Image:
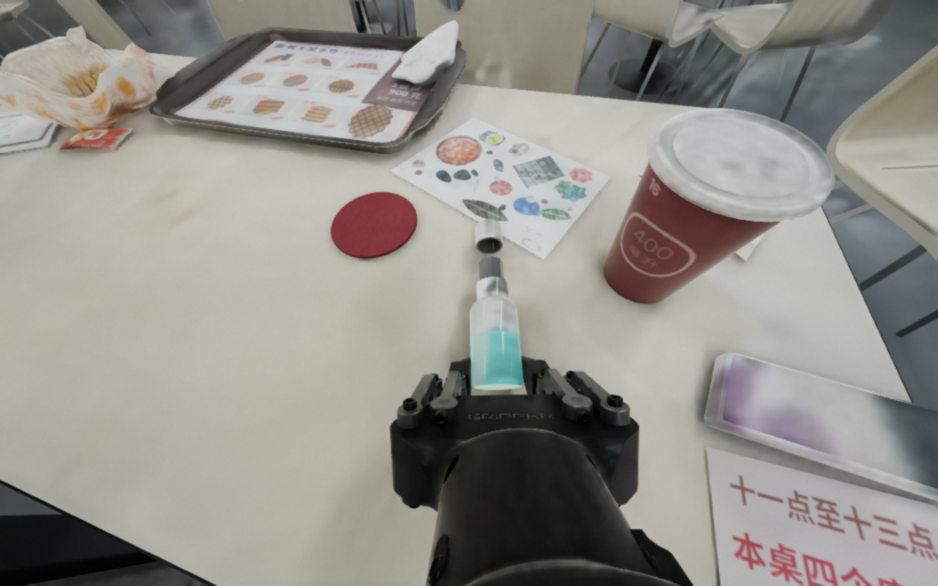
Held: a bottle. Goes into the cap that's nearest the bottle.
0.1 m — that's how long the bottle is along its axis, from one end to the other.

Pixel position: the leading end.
x=490, y=262
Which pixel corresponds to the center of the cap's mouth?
x=489, y=245
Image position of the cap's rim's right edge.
x=500, y=245
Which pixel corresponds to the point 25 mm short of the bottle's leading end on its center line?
x=492, y=289
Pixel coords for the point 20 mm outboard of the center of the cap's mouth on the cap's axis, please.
x=490, y=263
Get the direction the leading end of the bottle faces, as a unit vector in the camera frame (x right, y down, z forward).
[-0.01, -0.91, 0.42]
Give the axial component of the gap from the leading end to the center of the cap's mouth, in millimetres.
28.2
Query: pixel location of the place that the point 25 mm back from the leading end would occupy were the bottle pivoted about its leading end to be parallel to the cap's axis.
x=492, y=288
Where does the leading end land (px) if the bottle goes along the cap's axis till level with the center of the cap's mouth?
x=489, y=236
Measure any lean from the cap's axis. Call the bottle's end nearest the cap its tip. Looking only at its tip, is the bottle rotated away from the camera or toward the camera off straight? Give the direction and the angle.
Toward the camera, 4.7°
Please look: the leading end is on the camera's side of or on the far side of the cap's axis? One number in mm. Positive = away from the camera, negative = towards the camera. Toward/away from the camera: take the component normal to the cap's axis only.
-13.0
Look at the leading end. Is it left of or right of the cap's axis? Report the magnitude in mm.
0.6 mm right
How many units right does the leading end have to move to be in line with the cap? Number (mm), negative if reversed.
-0.6
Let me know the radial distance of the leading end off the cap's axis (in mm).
13.0
